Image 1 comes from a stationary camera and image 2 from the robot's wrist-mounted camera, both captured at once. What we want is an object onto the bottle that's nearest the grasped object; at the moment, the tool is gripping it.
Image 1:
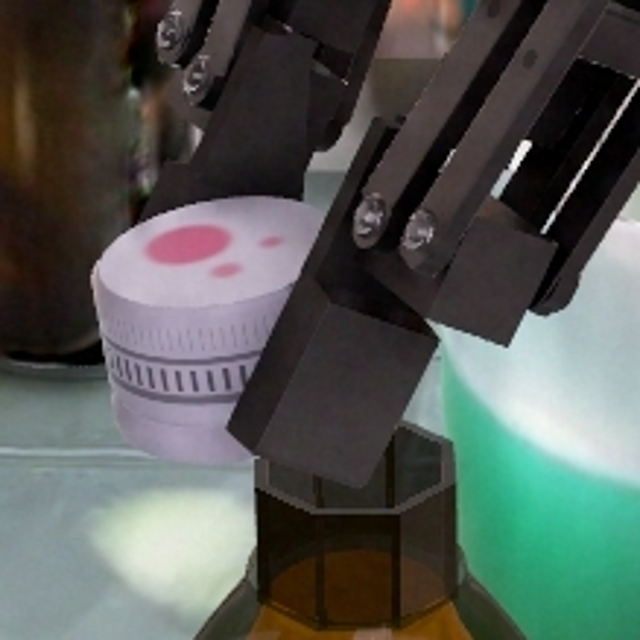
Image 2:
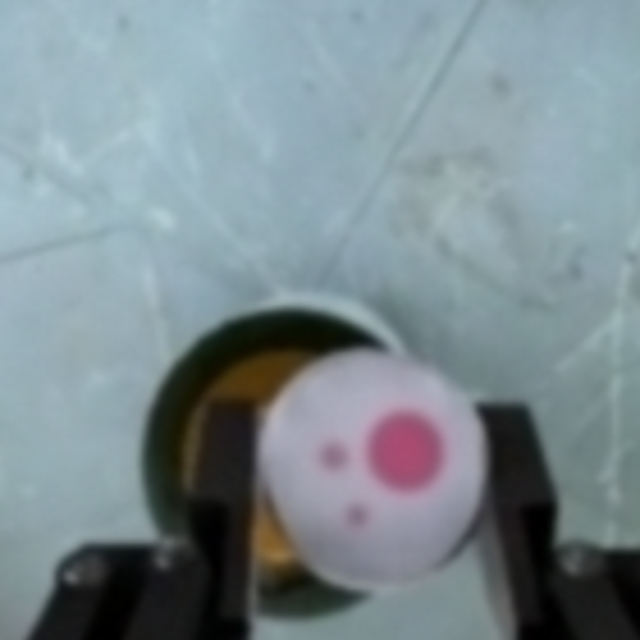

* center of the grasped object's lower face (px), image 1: [245, 399]
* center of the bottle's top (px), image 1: [356, 463]
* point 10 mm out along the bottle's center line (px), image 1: [354, 383]
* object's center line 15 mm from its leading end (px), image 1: [223, 278]
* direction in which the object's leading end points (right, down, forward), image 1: [0.15, 0.88, 0.46]
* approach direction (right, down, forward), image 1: [0.02, 0.88, 0.48]
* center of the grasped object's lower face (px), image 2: [365, 459]
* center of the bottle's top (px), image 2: [274, 510]
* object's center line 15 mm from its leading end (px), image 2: [373, 466]
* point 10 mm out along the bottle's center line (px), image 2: [269, 526]
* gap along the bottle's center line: 4 mm
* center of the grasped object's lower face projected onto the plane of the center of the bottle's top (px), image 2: [365, 455]
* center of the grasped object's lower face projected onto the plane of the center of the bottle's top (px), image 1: [246, 429]

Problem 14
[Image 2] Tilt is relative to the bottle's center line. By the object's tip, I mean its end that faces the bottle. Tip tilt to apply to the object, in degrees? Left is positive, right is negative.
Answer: -4°

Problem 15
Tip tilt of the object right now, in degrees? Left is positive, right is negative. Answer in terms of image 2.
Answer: +4°

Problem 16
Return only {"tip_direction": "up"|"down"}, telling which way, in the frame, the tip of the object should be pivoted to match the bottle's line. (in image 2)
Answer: {"tip_direction": "up"}

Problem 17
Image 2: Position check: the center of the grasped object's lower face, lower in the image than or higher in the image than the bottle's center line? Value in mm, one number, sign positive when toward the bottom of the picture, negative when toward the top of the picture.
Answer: -7

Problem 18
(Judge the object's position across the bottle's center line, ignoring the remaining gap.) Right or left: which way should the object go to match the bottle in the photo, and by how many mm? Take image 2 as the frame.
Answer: Left, 13 mm

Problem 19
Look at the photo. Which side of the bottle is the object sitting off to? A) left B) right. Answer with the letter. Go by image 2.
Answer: B

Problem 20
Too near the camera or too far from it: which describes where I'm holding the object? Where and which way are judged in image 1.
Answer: Too far from it.

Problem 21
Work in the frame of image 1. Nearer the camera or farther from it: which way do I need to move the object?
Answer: Nearer the camera.
